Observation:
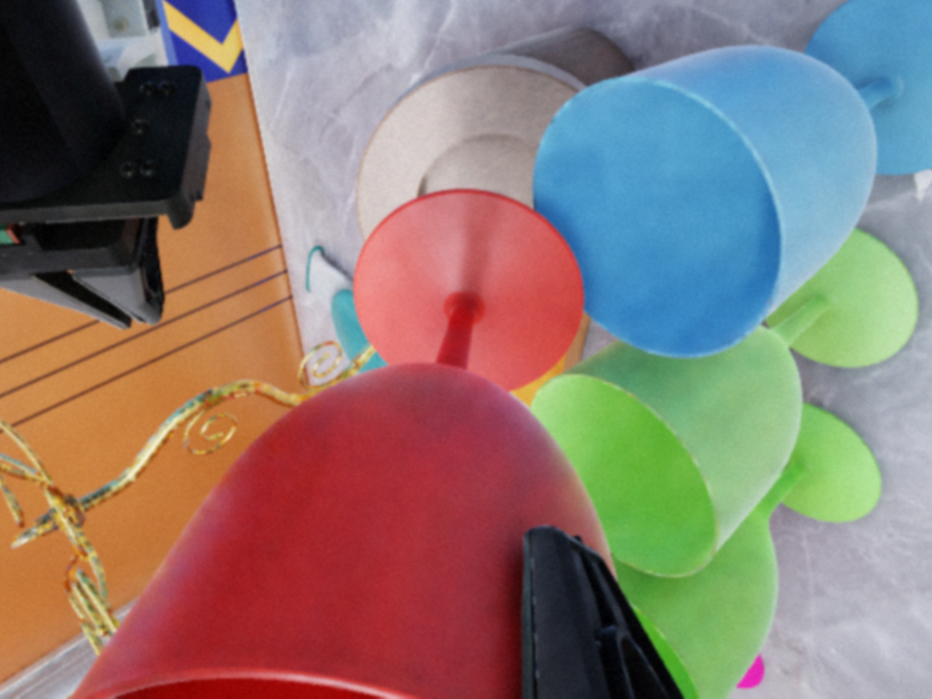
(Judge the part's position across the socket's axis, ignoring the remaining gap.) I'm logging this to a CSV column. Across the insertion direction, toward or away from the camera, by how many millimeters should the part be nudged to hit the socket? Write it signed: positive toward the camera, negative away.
-21

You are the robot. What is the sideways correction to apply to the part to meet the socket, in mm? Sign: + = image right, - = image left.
+5 mm

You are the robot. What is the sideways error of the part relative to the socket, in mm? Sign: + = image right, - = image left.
-5 mm
